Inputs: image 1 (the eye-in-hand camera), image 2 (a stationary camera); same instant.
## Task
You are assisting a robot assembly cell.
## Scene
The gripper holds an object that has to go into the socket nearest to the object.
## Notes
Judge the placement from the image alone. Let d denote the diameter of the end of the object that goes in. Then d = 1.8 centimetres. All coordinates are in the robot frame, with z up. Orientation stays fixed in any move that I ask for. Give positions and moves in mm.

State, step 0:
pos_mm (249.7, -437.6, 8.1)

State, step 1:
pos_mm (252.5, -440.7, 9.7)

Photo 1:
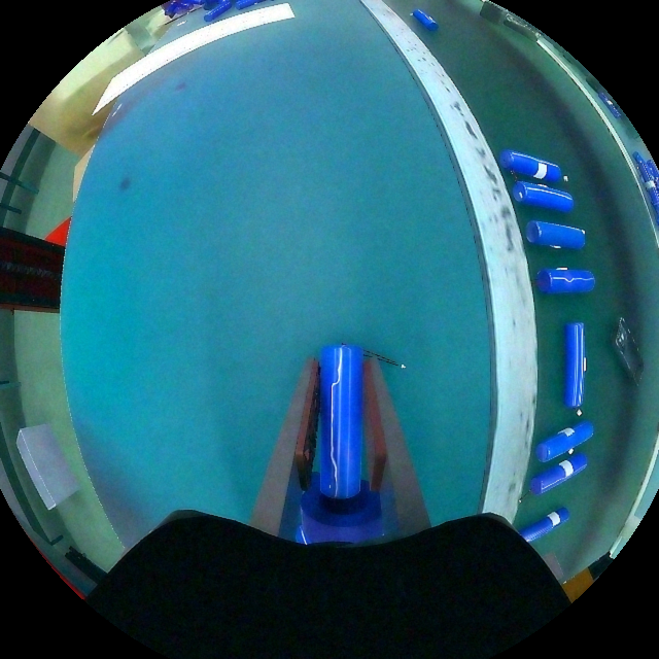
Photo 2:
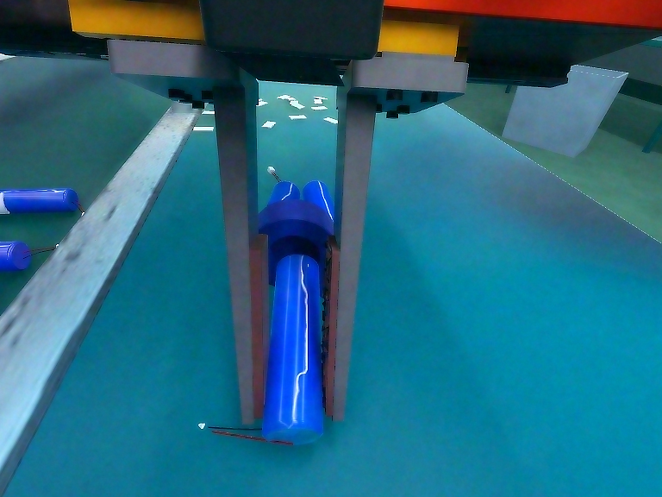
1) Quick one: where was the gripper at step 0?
(249.7, -437.6, 8.1)
